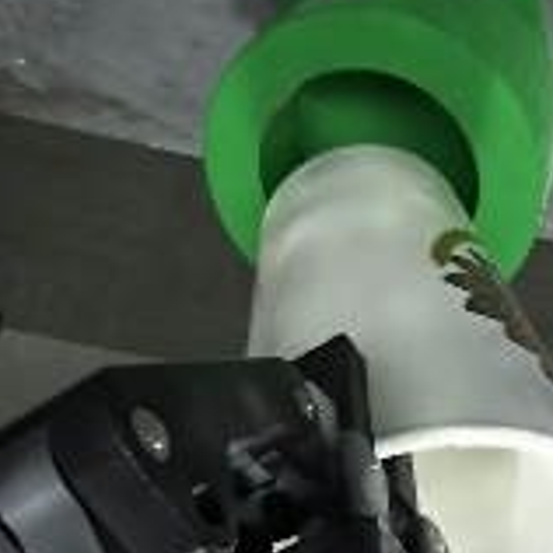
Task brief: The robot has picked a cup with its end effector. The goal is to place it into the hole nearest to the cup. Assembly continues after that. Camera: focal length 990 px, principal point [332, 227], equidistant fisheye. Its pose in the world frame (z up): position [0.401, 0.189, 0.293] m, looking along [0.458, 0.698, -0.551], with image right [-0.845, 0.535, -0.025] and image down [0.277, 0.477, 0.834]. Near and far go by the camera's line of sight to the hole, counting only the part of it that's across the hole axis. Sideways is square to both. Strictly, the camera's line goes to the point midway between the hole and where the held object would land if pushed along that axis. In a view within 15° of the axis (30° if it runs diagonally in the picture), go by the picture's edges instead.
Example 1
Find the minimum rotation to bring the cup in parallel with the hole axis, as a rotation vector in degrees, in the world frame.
[12, 16, 10]
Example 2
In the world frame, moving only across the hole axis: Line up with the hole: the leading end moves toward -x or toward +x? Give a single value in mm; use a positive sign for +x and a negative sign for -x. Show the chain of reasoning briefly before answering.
Move to the right ≈ -8.4 mm, along [-0.57, 0.70, 0.44]
Move away from the viewer ≈ -10.9 mm, along [0.82, 0.48, 0.30]
x: -8.4 × -0.57 + -10.9 × 0.82 = -4.2 mm
Answer: -4.2
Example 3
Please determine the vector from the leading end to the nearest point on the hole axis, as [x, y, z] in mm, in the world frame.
[-4.3, -11.1, -7.0]
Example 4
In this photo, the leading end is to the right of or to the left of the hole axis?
Right
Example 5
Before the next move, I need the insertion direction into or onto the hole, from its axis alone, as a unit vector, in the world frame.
[0.00, 0.53, -0.85]
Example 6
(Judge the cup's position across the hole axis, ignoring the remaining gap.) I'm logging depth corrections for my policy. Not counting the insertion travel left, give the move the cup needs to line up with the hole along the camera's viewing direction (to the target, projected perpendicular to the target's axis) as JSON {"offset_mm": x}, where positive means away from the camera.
{"offset_mm": -10.9}
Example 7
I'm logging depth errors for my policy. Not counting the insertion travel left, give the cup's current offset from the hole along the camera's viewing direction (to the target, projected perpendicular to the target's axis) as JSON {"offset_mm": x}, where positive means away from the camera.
{"offset_mm": 10.9}
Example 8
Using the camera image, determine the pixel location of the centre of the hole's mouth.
[365, 178]
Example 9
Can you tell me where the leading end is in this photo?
[361, 233]
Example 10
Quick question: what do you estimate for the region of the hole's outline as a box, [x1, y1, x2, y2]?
[258, 69, 478, 279]
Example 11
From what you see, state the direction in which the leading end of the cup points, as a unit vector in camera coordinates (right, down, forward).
[-0.08, -0.50, 0.86]
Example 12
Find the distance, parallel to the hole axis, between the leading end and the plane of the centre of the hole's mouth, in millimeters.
12.1 mm
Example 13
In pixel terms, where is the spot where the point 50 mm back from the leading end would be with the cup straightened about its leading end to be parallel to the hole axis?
[311, 314]
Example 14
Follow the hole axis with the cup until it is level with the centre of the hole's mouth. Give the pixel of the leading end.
[371, 216]
